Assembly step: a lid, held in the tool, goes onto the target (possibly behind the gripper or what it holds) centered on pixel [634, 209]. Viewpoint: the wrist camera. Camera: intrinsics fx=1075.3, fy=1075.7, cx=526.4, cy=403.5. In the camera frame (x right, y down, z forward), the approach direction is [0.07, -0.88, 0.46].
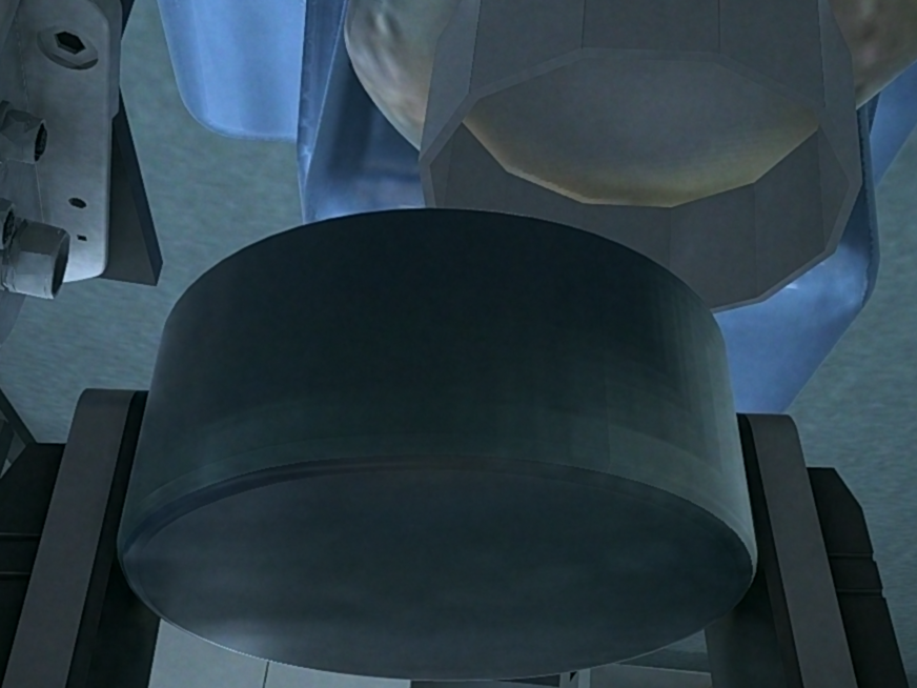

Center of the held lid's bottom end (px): [449, 387]
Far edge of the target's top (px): [613, 323]
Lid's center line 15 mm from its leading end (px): [446, 512]
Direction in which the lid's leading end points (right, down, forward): [-0.02, -0.87, 0.50]
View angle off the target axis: 52°
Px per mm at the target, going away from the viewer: 5.0
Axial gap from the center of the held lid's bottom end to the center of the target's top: 30 mm
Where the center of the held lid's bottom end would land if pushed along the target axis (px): [475, 173]
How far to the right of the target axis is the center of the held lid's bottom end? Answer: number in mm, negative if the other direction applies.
-20
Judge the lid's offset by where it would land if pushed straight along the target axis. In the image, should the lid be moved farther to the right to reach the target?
Yes
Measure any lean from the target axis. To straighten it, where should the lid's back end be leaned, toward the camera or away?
It should be leaned away from the camera.
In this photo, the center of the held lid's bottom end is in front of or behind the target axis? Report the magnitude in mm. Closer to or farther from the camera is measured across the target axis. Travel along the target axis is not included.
5 mm in front
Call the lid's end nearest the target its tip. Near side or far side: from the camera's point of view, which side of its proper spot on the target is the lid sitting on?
Near side
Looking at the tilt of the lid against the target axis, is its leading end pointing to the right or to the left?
Left
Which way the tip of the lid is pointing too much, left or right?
It points too much to the left.
